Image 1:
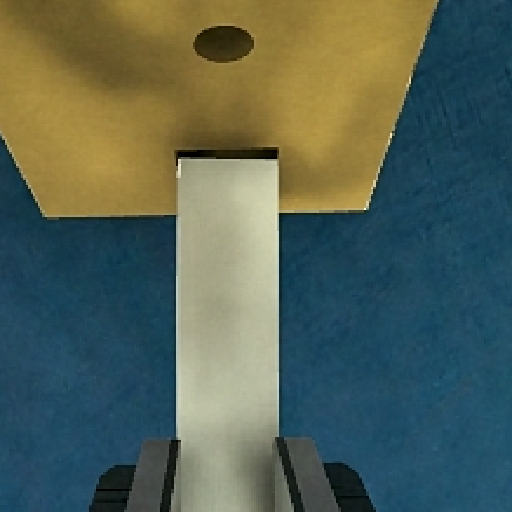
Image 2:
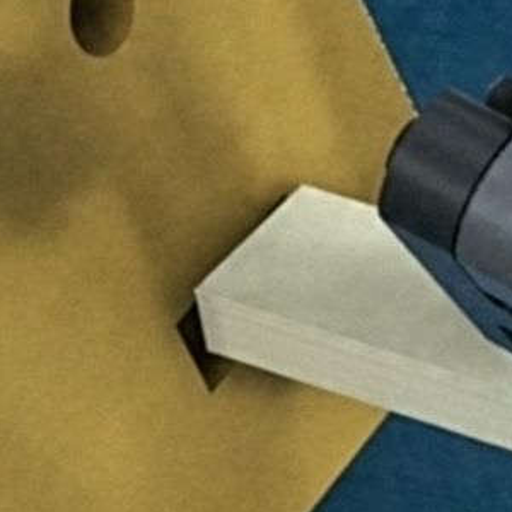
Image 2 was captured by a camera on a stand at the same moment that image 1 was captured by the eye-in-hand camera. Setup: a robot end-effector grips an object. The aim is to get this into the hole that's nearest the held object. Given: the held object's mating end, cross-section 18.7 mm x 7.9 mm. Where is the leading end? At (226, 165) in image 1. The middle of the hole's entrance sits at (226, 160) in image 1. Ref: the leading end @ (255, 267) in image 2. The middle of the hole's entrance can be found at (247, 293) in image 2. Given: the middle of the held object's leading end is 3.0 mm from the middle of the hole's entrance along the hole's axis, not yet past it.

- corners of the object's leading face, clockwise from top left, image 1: (179, 157), (278, 160), (271, 171), (177, 169)
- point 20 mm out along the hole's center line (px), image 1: (227, 254)
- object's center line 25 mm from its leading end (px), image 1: (226, 292)
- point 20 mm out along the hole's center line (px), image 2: (397, 314)
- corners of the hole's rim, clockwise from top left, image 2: (284, 193), (319, 262), (210, 394), (174, 325)
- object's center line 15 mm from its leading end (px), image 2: (375, 304)
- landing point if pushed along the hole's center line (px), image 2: (233, 264)
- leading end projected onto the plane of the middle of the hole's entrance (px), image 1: (226, 151)
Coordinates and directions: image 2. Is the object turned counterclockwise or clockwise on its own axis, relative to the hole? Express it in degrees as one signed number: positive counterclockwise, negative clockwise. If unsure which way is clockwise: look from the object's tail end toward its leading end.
-7.0
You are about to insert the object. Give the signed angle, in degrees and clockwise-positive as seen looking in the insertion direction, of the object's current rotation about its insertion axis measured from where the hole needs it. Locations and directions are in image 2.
+7.0°
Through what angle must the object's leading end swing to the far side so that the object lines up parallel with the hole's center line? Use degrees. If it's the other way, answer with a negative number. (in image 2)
+7.7
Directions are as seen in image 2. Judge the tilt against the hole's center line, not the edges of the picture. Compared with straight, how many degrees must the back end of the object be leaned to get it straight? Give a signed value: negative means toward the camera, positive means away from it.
-7.7°
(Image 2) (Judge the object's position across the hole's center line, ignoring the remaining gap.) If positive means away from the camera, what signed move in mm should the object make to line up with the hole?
+2.8 mm
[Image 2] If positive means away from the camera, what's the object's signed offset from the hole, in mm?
-2.8 mm
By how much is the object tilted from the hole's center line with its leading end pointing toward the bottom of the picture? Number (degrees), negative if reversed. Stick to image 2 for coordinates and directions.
-8.2
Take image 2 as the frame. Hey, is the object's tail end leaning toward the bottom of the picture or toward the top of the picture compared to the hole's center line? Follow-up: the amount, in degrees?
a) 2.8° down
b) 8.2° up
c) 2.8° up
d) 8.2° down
d
